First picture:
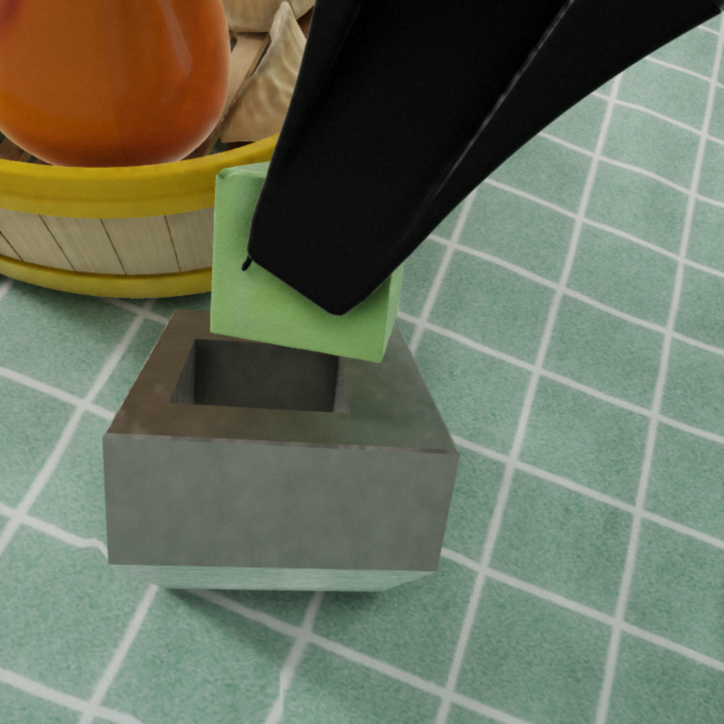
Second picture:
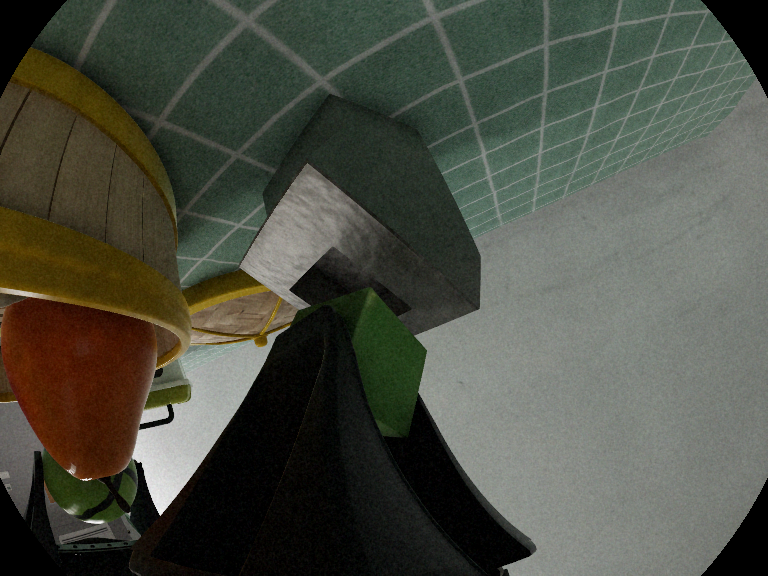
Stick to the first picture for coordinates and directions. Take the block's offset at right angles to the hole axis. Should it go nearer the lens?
No
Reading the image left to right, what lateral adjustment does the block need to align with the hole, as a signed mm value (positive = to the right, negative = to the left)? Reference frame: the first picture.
-9.9 mm
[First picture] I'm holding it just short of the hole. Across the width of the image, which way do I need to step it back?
To the left.
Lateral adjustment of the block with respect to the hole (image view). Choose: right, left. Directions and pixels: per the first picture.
Left
